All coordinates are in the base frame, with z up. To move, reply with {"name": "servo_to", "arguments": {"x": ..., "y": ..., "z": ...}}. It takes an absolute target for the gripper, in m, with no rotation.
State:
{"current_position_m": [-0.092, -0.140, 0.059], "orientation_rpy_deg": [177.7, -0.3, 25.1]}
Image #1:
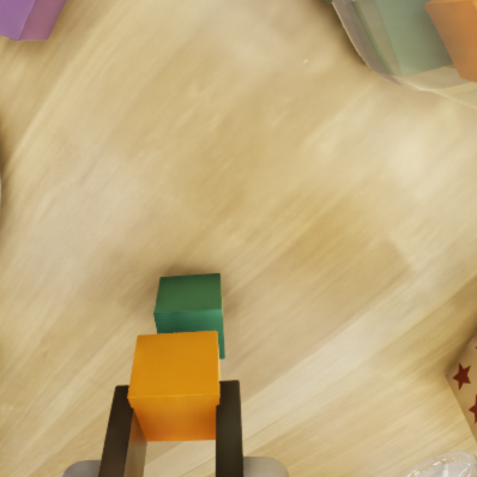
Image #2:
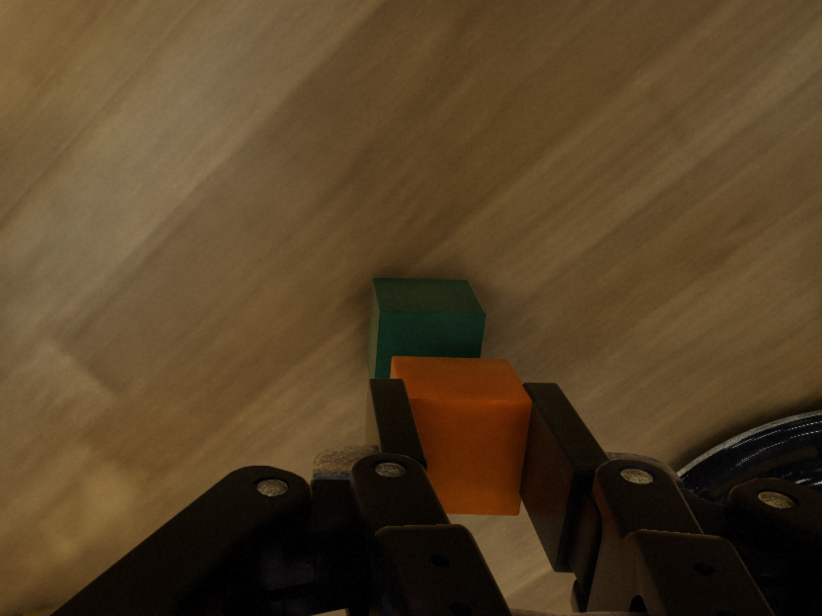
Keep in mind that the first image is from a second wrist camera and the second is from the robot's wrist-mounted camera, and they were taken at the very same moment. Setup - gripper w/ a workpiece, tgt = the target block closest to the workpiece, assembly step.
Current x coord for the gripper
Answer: -0.092
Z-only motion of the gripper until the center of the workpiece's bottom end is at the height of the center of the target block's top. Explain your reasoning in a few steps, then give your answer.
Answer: Now at [-0.092, -0.140, 0.059]
Move by [0.000, 0.000, -0.016]
x: -0.092 + 0.000 = -0.092
y: -0.140 + 0.000 = -0.140
z: 0.059 - 0.016 = 0.043
Final answer: {"name": "servo_to", "arguments": {"x": -0.092, "y": -0.140, "z": 0.043}}
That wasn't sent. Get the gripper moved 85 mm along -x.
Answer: {"name": "servo_to", "arguments": {"x": -0.177, "y": -0.140, "z": 0.059}}
